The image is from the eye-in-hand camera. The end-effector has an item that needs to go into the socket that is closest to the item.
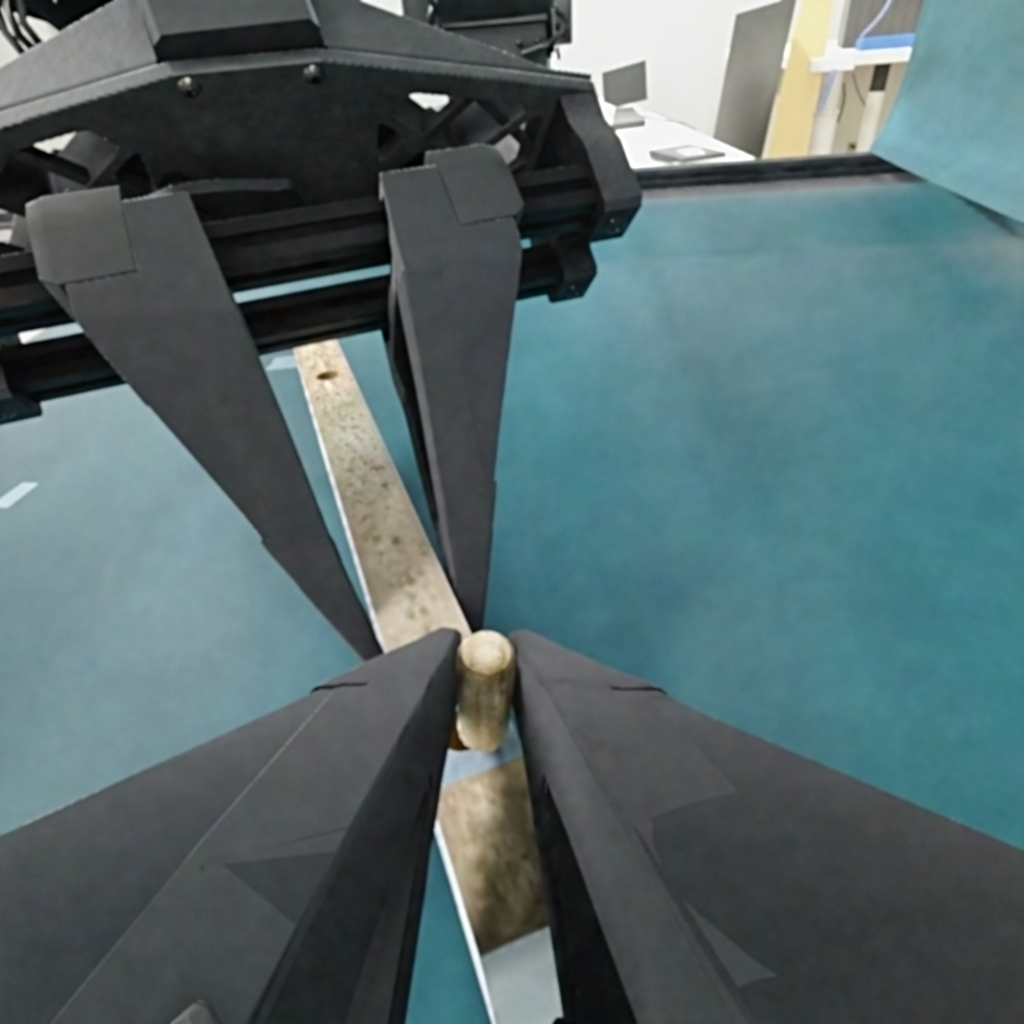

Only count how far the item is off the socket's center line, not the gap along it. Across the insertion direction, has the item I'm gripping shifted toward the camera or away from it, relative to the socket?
It has shifted toward the camera.
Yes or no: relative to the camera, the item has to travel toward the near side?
No
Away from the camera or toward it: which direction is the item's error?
Toward the camera.
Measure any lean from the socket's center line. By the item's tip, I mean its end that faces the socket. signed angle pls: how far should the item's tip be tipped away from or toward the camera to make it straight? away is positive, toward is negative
-12°
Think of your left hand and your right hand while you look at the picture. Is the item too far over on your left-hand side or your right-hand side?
It's too far over on the right-hand side.
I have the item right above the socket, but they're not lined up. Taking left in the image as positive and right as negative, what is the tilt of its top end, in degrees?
-4°
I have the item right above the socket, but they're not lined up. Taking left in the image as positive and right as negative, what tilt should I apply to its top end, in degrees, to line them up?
4°
